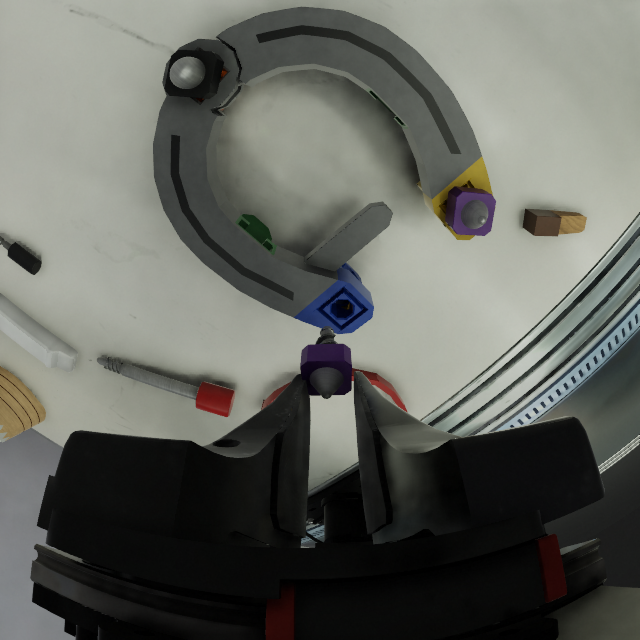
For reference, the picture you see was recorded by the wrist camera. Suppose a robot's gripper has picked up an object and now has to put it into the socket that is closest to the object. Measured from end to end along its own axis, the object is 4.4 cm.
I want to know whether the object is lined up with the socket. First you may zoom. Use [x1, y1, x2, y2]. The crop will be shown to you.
[270, 260, 380, 370]
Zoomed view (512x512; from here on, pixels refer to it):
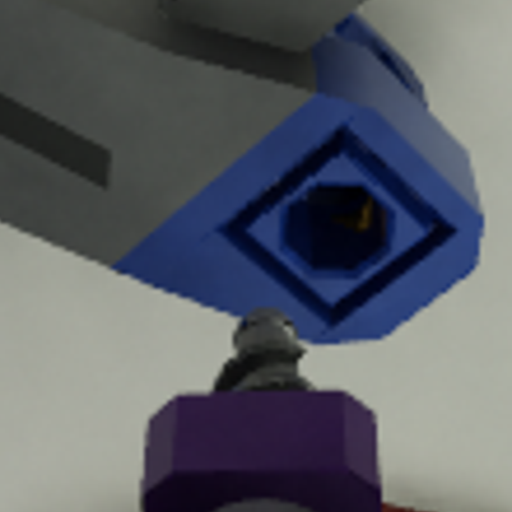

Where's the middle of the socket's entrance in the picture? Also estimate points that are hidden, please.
[336, 231]

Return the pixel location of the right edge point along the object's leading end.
[295, 323]

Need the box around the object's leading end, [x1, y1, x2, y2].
[236, 301, 294, 347]

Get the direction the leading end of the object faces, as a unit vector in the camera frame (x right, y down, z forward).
[0.02, -0.59, 0.81]

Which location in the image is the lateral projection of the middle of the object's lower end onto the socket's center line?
[345, 324]

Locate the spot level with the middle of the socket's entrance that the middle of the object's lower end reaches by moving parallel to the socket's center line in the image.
[263, 231]
